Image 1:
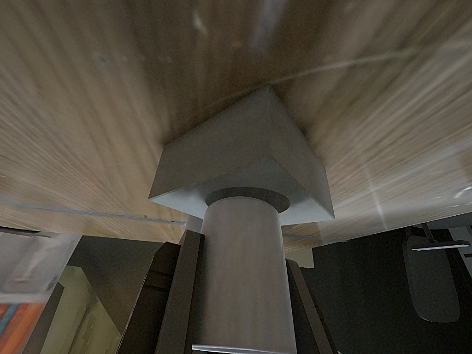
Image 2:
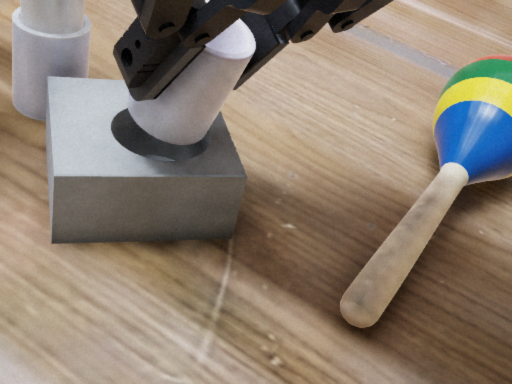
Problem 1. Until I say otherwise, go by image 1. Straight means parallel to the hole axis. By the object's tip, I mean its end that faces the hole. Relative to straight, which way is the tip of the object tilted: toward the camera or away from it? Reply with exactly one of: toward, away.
away
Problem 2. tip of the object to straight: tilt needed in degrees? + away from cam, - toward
-16°
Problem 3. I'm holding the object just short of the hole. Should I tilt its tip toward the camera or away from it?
Toward the camera.
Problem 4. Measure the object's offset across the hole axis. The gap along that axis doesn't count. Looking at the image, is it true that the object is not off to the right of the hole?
Yes
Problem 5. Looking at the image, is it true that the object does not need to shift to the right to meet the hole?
No
